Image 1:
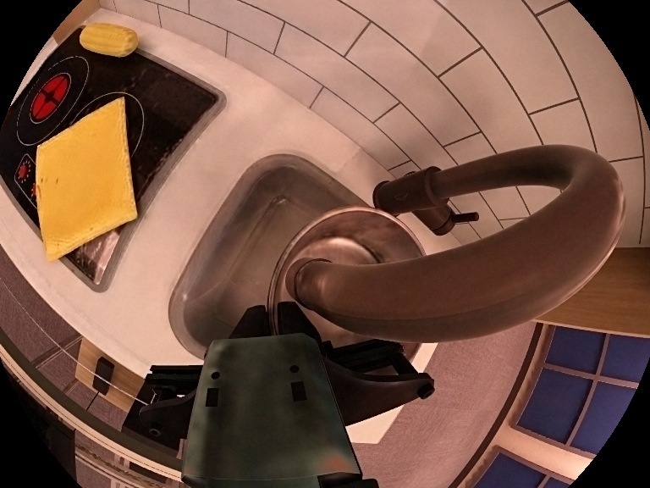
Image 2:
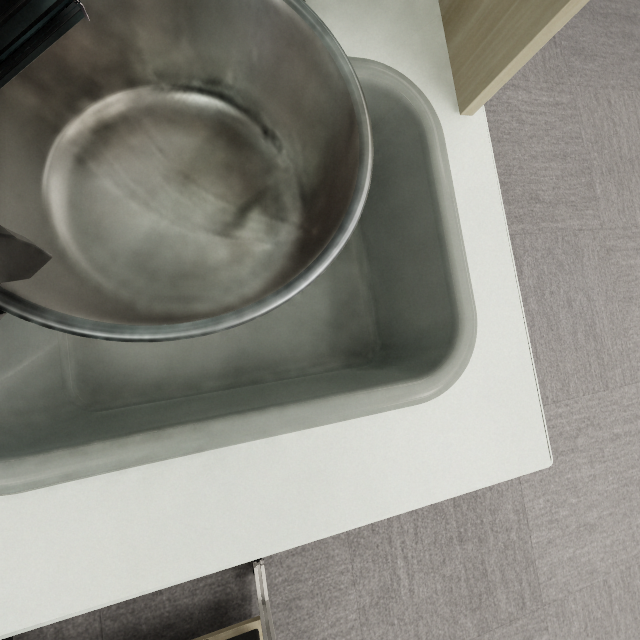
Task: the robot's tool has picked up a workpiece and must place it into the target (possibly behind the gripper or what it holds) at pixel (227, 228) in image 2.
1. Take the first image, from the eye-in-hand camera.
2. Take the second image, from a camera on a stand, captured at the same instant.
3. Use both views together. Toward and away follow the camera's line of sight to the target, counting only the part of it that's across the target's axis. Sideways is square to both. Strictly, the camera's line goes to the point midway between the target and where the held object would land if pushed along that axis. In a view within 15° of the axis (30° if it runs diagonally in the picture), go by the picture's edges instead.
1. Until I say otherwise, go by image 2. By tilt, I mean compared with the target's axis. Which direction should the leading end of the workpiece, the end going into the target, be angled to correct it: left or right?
left

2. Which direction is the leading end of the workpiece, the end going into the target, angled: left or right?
right

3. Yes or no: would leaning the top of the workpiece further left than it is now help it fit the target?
no

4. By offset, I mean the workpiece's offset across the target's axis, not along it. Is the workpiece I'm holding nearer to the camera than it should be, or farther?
It's farther than it should be.

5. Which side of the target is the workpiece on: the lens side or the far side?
the far side

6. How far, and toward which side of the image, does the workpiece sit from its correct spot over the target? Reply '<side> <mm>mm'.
left 15.4mm

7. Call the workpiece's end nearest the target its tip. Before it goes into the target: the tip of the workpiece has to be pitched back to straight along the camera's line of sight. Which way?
Away from the lens

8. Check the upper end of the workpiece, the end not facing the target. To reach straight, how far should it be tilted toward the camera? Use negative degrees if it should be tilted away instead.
3°
